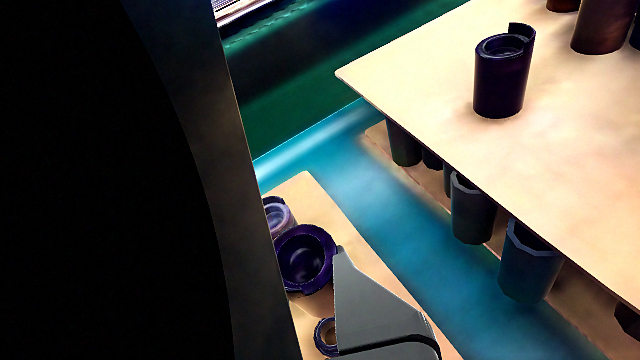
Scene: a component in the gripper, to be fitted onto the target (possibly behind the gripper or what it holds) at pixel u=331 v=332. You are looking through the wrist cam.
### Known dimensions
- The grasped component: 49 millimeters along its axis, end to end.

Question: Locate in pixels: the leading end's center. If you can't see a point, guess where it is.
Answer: (323, 286)
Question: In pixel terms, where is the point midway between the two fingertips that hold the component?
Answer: (310, 264)
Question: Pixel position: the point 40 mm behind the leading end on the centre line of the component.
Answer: (302, 260)
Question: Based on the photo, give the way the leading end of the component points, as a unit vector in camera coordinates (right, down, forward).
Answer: [0.23, 0.53, 0.82]
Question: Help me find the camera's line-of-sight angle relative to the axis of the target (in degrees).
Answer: 23 degrees
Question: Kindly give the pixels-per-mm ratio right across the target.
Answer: 1.6
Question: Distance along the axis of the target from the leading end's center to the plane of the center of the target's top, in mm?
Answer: 51.5 mm
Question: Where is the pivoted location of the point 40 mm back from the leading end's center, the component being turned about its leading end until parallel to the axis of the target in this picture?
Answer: (298, 245)
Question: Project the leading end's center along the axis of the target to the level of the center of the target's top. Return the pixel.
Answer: (346, 322)
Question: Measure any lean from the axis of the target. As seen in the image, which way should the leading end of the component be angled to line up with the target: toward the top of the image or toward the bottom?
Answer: bottom
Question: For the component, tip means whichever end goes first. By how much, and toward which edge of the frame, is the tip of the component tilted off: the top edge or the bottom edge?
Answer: 10° toward the top edge
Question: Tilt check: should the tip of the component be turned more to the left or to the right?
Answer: right
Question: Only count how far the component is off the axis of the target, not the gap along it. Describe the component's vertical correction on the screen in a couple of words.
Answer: Move it down
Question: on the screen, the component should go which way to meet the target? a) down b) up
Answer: a
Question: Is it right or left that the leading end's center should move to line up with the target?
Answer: Left
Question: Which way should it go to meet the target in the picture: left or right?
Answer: Left
